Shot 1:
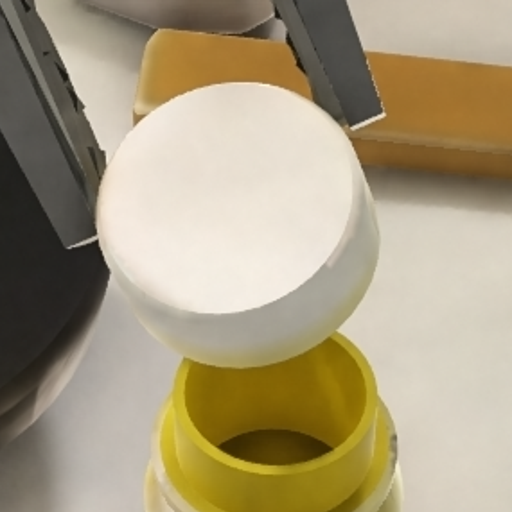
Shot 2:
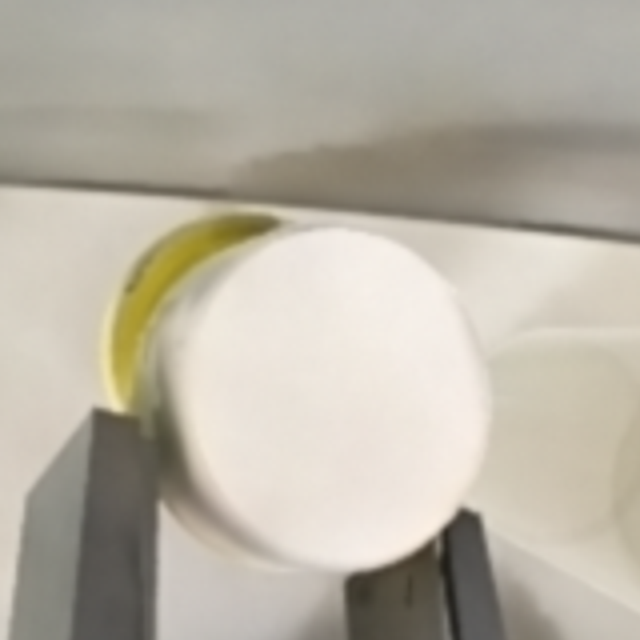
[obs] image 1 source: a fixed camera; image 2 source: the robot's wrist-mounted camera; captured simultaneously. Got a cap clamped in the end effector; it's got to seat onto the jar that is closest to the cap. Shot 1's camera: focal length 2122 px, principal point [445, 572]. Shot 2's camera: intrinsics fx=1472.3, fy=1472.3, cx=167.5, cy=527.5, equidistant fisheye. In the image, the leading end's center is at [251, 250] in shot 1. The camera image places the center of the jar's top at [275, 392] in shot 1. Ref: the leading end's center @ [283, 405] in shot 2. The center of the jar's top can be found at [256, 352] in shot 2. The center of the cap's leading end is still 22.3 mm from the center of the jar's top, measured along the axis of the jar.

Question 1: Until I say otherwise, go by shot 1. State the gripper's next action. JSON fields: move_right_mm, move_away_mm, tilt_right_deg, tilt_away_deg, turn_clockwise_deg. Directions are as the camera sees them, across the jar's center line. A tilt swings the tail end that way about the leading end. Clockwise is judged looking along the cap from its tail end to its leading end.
{"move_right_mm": 3.1, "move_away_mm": -3.8, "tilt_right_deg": 11, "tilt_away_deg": 16, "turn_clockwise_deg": 0}
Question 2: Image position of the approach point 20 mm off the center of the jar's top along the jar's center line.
[277, 288]
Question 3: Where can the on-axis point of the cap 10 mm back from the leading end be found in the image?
[233, 212]
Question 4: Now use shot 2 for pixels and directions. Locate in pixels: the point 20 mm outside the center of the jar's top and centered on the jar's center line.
[274, 354]
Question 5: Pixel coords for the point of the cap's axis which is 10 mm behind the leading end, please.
[328, 397]
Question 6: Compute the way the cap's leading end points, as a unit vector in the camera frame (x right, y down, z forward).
[-0.33, 0.00, 0.94]
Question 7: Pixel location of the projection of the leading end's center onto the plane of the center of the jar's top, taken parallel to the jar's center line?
[262, 396]
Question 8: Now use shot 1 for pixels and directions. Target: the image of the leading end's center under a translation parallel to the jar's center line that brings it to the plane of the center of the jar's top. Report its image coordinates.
[251, 368]
